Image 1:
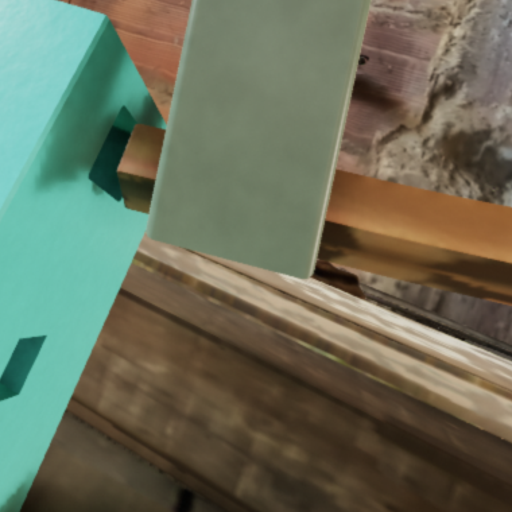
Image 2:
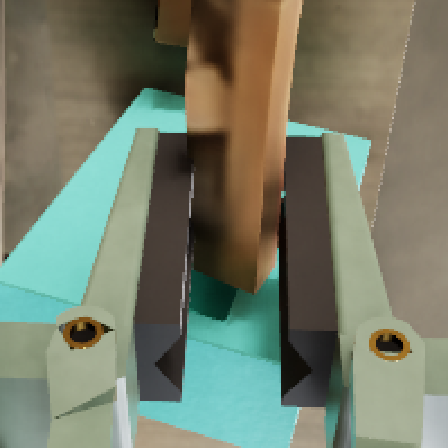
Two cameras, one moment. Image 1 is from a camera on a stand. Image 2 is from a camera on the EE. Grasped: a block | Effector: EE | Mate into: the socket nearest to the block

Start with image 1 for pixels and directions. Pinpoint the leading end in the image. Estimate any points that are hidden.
[127, 166]

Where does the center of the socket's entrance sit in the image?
[121, 157]

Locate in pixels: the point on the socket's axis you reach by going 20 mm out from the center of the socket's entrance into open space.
[208, 192]

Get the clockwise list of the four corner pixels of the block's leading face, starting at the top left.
[130, 120], [141, 164], [124, 208], [110, 170]

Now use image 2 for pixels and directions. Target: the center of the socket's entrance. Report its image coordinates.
[187, 285]

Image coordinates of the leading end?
[234, 269]

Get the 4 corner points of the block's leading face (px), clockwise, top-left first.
[214, 241], [277, 268], [255, 298], [190, 270]

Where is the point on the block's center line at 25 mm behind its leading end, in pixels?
[237, 183]

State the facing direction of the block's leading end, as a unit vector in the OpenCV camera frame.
[0.00, 0.75, 0.67]

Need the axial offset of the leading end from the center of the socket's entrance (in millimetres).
5.8

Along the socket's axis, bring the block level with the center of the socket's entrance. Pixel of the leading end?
[230, 289]

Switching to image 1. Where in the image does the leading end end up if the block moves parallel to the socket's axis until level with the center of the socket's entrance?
[101, 156]

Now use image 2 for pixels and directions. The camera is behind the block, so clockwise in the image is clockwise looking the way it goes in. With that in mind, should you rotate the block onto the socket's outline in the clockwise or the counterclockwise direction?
Rotate it in the counterclockwise direction.

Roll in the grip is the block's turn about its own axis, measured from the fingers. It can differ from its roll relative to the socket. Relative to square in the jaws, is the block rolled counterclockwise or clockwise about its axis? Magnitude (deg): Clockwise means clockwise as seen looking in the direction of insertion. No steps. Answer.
28° clockwise

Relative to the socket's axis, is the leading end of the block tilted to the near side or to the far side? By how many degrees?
8° to the far side

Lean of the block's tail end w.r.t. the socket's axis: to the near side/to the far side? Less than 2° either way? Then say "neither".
Near side

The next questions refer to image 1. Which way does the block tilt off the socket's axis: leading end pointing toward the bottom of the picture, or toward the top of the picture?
Down
